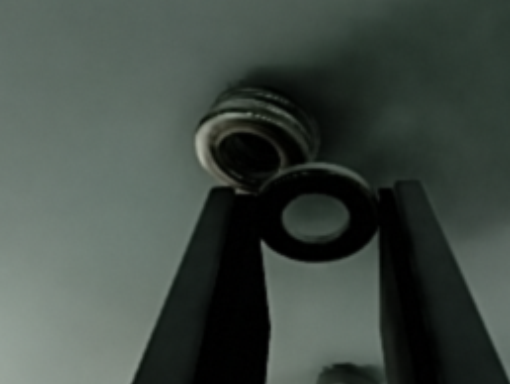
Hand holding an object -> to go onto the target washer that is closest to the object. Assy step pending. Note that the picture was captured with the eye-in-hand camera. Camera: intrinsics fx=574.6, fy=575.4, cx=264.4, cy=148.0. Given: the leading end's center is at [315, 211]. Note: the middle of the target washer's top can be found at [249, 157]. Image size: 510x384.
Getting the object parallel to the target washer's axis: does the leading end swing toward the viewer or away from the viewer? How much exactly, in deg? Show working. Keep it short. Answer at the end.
Leading end at [315, 211]
10 mm back along its center line: [316, 258]
If it were straight, that would be at [300, 262]
The difference has a component of 7.0 px toward the viewer
At about 4.1 px/mm, that's 7.0 / 4.1 = 1.7 mm
Its tail end leans asin(1.7 / 10) = 10° that way, so its leading end points away from the viewer
Answer: toward, 10°

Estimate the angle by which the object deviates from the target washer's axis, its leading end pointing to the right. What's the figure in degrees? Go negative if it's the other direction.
-11

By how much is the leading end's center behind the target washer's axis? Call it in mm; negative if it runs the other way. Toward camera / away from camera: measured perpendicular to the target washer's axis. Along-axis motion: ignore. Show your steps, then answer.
Leading end at [315, 211], target washer at [249, 157]
Gap along the axis ≈ 5.4 mm
Pushed straight on, it lands at [322, 187]
Its miss has a component of 2.3 px away from the viewer
Scale that way ≈ 4.15 px/mm
Offset = 2.3 / 4.15 = 0.6 mm
Answer: 0.6

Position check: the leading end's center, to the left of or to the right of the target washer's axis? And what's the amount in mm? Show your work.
Leading end at [315, 211], target washer at [249, 157]
Gap along the axis ≈ 5.4 mm
Pushed straight on, it lands at [322, 187]
Its miss has a component of 79.2 px to the right
Scale that way ≈ 6.11 px/mm
Offset = 79.2 / 6.11 = 13.0 mm
Answer: right, 13.0 mm

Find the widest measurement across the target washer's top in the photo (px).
120 px

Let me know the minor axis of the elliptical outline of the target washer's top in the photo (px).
81 px

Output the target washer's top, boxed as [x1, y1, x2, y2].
[193, 110, 307, 199]

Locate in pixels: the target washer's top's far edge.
[238, 194]

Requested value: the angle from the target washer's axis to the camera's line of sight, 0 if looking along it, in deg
47°

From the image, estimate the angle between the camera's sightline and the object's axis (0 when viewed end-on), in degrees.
42°
